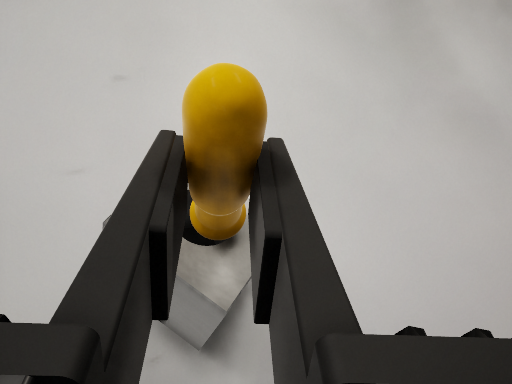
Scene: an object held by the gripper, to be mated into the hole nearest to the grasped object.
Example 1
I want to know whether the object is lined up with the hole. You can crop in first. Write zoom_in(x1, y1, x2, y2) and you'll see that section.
zoom_in(90, 10, 380, 300)
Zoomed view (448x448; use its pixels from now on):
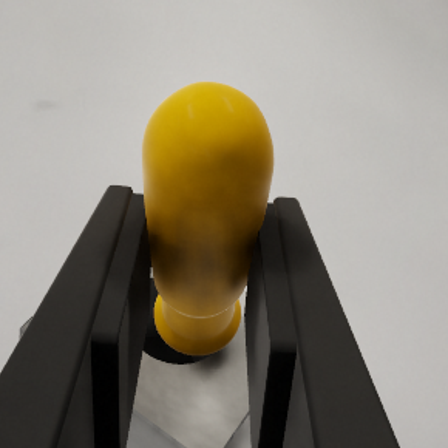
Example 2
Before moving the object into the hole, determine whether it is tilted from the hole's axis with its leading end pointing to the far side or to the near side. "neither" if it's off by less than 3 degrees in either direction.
Far side
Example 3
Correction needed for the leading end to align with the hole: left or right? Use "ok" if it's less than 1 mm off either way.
Left
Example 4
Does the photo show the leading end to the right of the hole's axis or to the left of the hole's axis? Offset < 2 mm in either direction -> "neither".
Right
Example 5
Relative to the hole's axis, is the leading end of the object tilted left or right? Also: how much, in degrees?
7 degrees right
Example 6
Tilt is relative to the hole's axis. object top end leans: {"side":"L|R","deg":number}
{"side":"L","deg":7}
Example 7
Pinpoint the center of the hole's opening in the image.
(176, 317)
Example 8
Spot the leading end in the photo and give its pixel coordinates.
(197, 316)
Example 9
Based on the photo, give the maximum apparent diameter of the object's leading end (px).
86
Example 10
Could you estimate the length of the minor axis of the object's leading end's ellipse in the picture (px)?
81
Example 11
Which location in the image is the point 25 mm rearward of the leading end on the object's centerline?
(200, 274)
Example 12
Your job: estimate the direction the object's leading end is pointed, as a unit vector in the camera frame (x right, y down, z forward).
[-0.10, 0.37, 0.92]
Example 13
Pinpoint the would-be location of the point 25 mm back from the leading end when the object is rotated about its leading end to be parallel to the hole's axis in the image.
(225, 252)
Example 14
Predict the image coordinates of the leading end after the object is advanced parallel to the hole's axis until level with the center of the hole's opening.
(195, 321)
